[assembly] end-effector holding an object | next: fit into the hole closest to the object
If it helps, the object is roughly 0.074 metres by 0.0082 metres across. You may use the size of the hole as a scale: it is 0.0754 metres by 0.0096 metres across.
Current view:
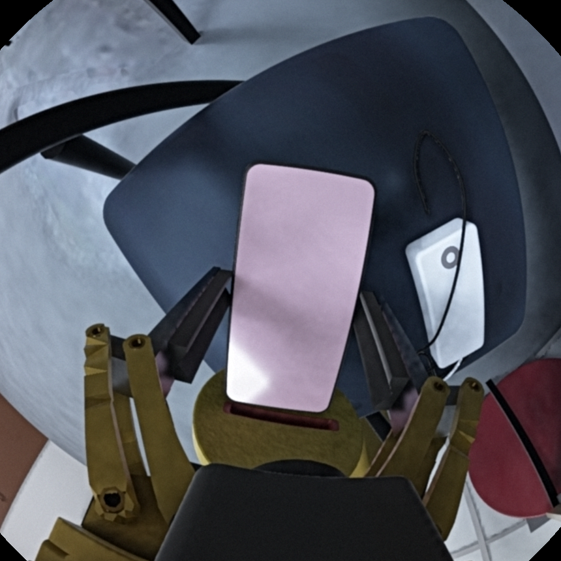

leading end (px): (276, 406)
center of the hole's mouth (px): (283, 418)
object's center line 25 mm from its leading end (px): (281, 378)
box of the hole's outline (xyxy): [229, 403, 332, 429]
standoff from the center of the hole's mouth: 4 mm
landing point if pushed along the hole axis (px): (275, 409)

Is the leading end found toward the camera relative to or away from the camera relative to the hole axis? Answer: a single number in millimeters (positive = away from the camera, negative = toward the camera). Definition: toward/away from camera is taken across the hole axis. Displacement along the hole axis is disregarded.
5

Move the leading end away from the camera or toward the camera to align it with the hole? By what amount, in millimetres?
5 mm toward

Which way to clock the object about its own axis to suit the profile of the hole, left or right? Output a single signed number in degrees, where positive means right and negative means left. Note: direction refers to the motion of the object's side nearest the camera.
3

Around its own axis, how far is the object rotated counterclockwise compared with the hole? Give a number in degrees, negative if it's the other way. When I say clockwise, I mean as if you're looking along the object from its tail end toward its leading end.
-3

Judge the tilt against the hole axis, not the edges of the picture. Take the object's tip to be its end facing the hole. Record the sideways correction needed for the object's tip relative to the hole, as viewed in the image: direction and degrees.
Left, 10°

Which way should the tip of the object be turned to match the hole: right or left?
Left

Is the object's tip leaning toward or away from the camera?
It's leaning toward the camera.

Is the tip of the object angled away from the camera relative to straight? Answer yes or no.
no
